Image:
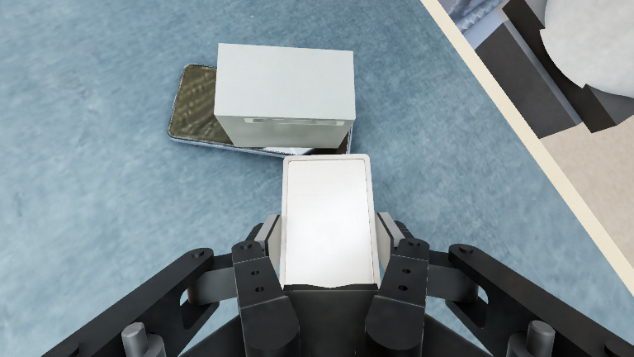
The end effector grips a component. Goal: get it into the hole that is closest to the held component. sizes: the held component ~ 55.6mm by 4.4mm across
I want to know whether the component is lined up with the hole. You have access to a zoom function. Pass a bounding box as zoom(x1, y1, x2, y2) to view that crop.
zoom(200, 67, 490, 357)
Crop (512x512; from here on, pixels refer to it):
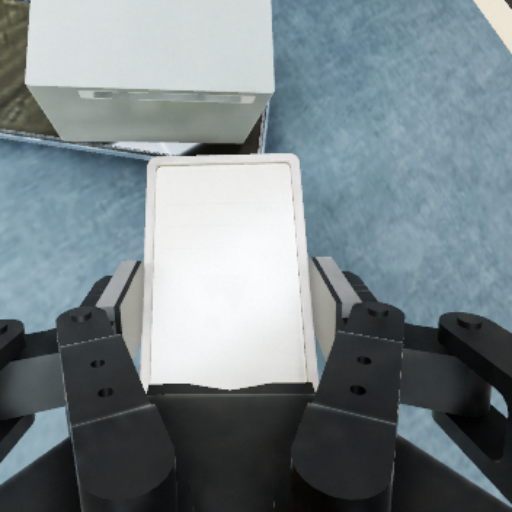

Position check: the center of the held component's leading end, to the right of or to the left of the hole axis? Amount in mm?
20 mm right

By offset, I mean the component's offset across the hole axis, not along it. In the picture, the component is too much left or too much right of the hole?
Too much right

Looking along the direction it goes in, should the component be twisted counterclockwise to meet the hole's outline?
No.

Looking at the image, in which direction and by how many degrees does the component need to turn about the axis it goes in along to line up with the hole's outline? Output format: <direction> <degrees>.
clockwise 8

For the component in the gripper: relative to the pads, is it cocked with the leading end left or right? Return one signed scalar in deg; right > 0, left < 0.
0

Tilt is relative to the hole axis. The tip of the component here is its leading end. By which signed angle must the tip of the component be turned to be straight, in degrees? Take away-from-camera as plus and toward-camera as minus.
-9°

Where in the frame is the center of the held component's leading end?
(222, 156)

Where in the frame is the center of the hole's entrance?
(168, 97)

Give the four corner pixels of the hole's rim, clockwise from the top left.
(90, 91), (243, 96), (240, 102), (93, 98)

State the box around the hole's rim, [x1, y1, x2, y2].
[90, 91, 243, 102]

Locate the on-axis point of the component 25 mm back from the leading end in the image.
(224, 221)

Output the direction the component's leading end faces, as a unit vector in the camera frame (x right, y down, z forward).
[-0.01, -0.94, 0.34]

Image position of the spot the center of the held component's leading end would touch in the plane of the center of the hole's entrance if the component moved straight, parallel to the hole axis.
(221, 95)
